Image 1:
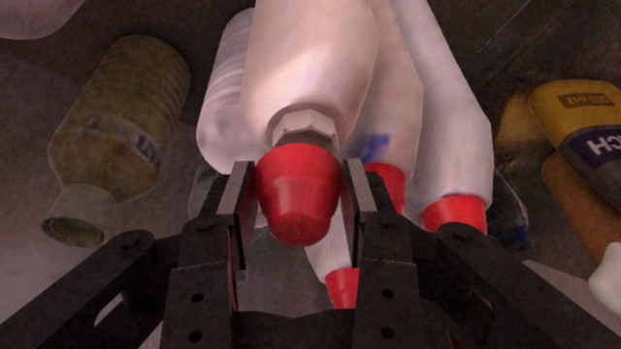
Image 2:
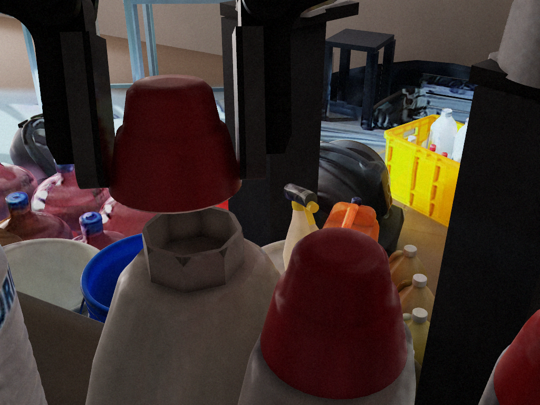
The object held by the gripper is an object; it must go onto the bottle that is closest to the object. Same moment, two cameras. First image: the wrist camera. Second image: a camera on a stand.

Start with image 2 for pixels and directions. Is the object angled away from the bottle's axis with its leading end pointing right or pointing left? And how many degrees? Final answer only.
1° left
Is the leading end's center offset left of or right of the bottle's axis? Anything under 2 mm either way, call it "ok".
Left
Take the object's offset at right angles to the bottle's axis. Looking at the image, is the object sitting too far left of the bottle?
Yes
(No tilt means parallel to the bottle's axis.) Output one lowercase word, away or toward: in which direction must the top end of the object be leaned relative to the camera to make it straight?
toward
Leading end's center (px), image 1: (298, 176)
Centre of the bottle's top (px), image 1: (306, 152)
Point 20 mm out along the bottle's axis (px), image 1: (307, 189)
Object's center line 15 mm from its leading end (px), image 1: (298, 204)
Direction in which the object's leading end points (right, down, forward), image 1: [-0.03, -0.69, 0.73]
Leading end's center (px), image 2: (176, 186)
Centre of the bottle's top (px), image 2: (192, 228)
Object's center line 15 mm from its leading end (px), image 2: (172, 133)
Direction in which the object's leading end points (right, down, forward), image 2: [0.00, 0.90, 0.43]
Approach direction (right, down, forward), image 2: [0.00, 0.86, 0.50]
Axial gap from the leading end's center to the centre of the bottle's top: 13 mm
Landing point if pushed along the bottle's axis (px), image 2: (180, 228)
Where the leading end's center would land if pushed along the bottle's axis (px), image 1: (298, 152)
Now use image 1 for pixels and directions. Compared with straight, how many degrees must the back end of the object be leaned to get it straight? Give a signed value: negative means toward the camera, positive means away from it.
+5°
